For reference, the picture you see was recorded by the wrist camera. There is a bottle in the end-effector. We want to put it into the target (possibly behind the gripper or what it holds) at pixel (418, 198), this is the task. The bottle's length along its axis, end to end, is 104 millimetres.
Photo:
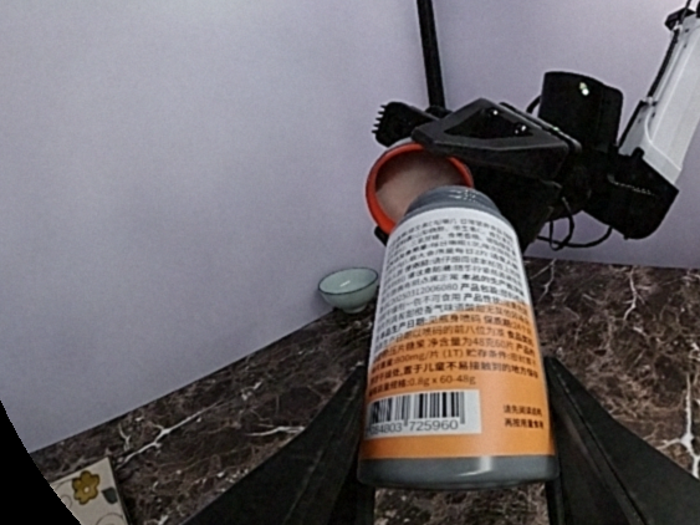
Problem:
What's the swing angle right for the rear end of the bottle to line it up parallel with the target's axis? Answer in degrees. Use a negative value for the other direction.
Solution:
-2
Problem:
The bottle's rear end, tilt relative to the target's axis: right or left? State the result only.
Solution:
Right
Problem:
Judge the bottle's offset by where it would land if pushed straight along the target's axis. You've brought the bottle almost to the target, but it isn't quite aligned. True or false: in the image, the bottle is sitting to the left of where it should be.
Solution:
False
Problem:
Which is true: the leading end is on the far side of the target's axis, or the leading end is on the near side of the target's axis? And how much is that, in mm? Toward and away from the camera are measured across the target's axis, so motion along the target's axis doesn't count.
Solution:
Far side, 5.7 mm
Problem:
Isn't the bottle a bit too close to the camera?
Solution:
No
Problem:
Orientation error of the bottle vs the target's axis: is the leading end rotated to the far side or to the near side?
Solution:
Near side
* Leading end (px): [452, 223]
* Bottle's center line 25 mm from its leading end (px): [453, 267]
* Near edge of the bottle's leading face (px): [457, 184]
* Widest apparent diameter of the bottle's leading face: 96 px
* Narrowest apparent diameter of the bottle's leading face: 72 px
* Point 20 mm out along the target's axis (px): [415, 218]
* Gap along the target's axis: 11.5 mm
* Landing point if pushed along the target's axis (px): [451, 212]
